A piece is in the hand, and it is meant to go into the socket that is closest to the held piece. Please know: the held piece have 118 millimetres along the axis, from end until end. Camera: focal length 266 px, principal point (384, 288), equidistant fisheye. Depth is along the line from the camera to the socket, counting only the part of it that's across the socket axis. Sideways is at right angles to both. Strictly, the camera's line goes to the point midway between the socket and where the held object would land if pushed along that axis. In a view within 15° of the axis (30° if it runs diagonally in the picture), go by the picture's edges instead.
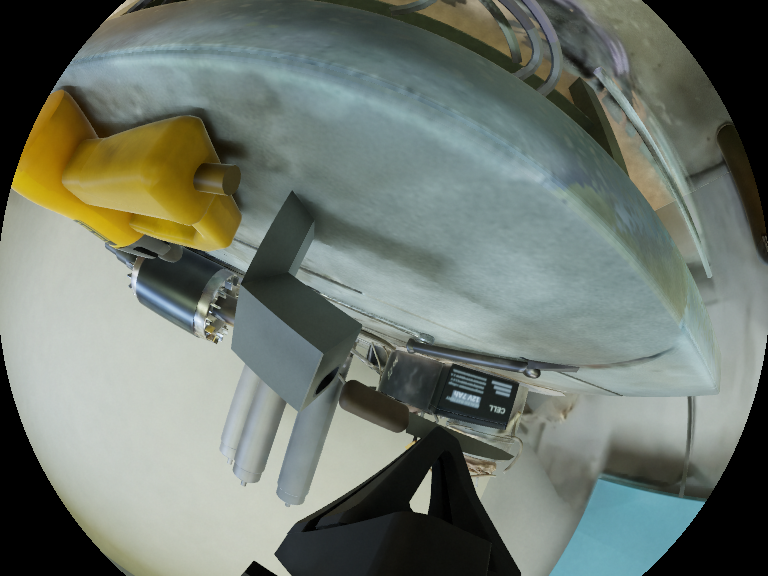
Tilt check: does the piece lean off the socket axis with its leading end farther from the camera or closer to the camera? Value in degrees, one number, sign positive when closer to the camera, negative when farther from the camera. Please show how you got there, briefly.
If it were straight, the piece would be seen about 82° from end-on
It's seen about 104° from end-on
Its tail end leans 104 - 82 = 22° farther from the camera, so its leading end points closer to the camera
Answer: 22
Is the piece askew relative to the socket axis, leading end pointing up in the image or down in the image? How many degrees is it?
9° down
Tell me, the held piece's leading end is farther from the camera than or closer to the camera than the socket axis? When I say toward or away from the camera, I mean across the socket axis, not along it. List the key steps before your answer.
Leading end at (342, 390), socket at (327, 380)
Gap along the axis ≈ 8.4 mm
Pushed straight in, it lands at (326, 379)
Its miss has a component of 1.6 px closer to the camera
Scale that way ≈ 0.5 px/mm
Offset = 1.6 / 0.5 = 3.2 mm
Answer: closer
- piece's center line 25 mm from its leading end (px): (391, 414)
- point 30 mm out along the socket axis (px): (384, 421)
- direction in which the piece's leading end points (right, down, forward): [-0.83, -0.53, -0.18]
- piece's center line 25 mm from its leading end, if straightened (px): (392, 425)
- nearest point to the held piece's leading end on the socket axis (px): (342, 392)
